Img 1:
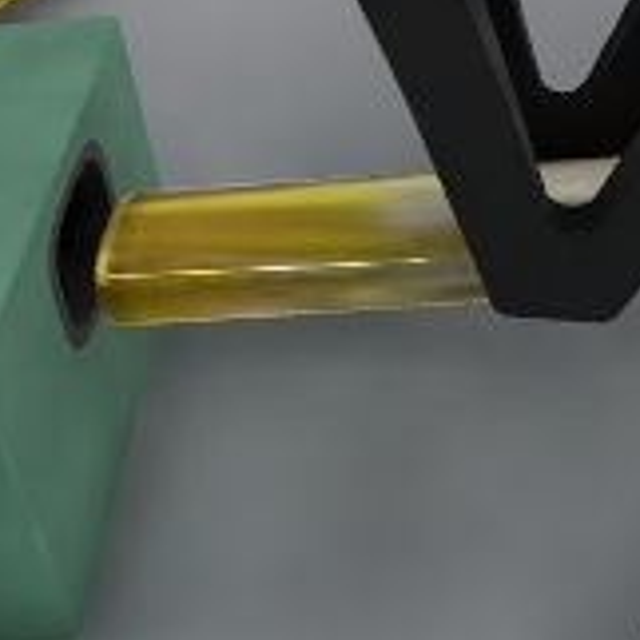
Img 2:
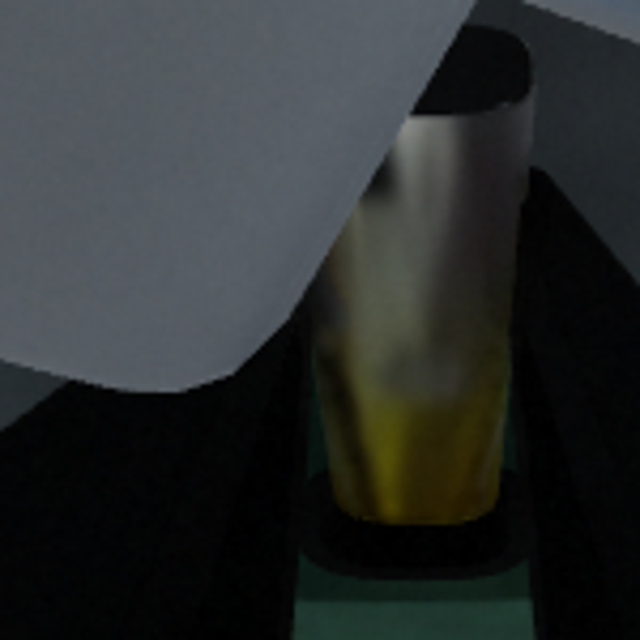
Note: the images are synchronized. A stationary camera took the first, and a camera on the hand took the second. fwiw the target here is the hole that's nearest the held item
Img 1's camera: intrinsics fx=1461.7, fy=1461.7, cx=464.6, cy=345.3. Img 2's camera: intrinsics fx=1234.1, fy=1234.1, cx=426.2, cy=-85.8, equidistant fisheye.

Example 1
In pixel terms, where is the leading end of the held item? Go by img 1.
(111, 258)
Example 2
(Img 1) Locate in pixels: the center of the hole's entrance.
(86, 241)
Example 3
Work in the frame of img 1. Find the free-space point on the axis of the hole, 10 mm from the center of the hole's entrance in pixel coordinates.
(166, 235)
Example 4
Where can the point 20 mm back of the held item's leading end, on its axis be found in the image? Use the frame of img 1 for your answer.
(270, 247)
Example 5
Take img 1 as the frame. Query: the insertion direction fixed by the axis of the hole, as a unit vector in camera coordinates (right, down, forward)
[-1.00, 0.07, 0.05]
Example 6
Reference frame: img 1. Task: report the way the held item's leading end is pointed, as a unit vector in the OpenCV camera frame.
[-1.00, 0.06, 0.07]
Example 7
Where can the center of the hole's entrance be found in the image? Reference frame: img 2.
(416, 518)
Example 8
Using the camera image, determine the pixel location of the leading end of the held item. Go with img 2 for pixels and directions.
(416, 493)
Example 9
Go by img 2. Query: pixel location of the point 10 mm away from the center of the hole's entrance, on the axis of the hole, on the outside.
(413, 487)
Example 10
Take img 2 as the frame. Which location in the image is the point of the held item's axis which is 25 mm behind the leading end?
(413, 403)
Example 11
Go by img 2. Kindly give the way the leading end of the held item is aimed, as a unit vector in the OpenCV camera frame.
[0.01, 0.78, 0.62]
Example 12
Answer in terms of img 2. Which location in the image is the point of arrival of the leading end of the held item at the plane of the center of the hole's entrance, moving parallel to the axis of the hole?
(416, 500)
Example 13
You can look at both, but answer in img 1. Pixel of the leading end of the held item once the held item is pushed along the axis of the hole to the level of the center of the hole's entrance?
(92, 259)
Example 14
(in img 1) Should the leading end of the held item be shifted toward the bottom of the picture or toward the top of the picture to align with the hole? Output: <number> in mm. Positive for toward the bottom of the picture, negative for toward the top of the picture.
-2.3
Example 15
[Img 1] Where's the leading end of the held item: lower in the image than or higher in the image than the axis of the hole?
Lower
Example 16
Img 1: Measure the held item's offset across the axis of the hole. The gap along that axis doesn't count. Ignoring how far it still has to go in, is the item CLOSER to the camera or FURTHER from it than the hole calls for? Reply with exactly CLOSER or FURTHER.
FURTHER
